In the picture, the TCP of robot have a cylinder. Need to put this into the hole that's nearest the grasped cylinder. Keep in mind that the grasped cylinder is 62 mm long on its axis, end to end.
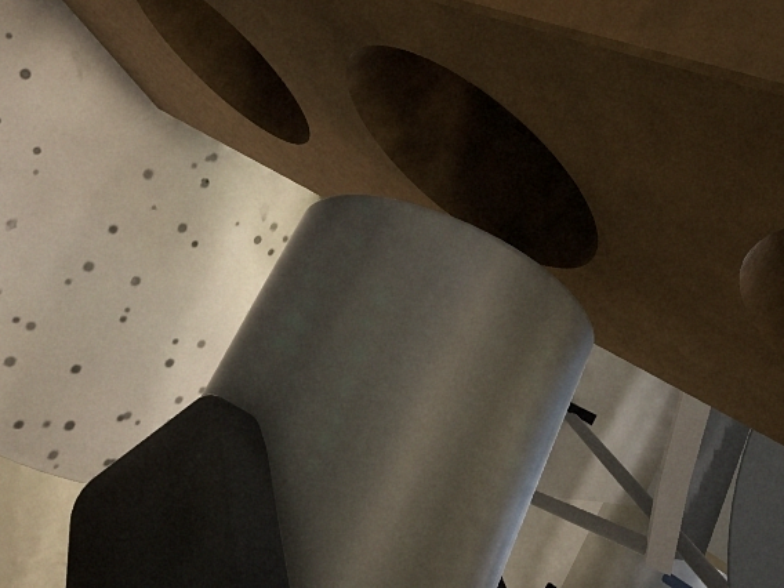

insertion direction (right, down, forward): [0.62, -0.75, 0.24]
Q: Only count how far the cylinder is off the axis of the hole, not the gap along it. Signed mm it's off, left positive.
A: -8.1 mm
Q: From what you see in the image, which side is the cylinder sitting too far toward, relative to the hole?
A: The right
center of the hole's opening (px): x=465, y=166
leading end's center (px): x=447, y=279
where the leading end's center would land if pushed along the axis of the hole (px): x=510, y=200
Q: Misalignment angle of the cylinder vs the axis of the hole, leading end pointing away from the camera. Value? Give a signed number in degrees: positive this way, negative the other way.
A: 6
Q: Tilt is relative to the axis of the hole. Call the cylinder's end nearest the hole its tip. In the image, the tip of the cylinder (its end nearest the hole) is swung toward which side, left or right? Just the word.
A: left
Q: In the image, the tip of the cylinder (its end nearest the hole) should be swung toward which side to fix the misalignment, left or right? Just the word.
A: right
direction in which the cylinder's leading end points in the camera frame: [0.41, -0.85, 0.34]
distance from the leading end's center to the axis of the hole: 8.2 mm
